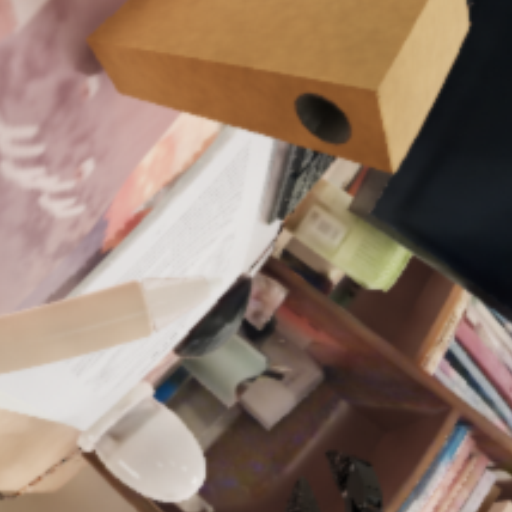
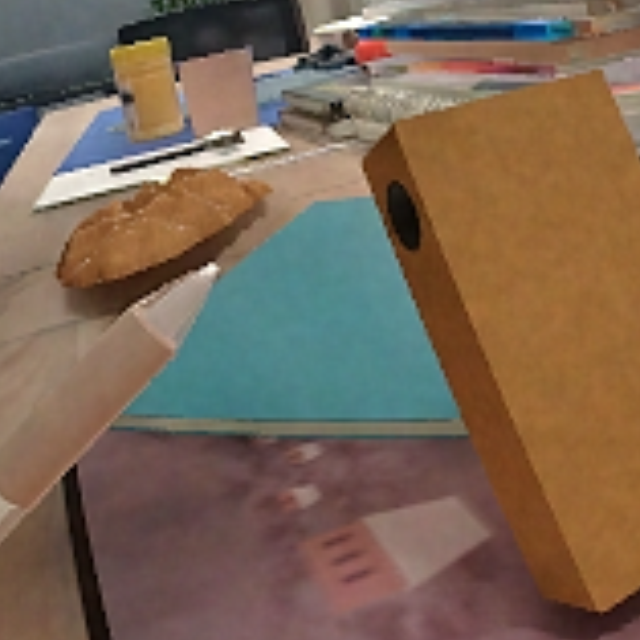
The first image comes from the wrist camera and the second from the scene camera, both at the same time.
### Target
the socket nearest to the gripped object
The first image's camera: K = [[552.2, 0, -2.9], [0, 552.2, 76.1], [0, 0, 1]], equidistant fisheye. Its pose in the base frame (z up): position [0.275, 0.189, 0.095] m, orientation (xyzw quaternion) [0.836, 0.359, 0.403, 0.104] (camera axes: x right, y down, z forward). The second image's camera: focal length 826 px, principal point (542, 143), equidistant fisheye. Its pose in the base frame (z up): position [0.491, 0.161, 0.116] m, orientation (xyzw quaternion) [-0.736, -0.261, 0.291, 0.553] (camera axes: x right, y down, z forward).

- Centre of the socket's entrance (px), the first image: (322, 119)
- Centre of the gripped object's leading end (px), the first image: (221, 281)
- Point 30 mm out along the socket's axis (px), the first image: (228, 239)
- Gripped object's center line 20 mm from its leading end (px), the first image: (110, 317)
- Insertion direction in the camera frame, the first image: [0.74, -0.64, 0.22]
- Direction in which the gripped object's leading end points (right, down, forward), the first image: [0.95, -0.30, -0.09]
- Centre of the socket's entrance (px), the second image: (403, 217)
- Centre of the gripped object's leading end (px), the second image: (215, 266)
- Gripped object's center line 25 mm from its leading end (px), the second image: (107, 378)
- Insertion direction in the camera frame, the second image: [0.80, -0.24, 0.55]
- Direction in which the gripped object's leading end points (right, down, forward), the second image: [0.66, -0.68, 0.33]
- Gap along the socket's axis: 35.2 mm
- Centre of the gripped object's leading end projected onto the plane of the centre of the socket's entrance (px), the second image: (411, 204)
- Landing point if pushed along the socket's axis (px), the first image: (332, 140)
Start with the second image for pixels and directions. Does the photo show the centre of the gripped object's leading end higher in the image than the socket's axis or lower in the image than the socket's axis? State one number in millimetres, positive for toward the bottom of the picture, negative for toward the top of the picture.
-1.6
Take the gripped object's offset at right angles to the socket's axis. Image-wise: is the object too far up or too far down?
Too far up
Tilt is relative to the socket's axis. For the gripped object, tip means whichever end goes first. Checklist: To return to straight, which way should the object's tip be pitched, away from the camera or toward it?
The tip should be pitched 13° away from the camera.
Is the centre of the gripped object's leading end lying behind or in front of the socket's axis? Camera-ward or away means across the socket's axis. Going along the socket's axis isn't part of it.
In front
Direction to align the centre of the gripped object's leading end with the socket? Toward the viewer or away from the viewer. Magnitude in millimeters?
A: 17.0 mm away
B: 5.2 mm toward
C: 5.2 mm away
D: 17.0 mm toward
C
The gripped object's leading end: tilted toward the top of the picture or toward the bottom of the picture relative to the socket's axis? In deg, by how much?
Up, 27°
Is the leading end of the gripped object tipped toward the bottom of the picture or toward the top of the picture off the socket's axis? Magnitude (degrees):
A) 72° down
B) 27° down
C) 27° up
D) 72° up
C
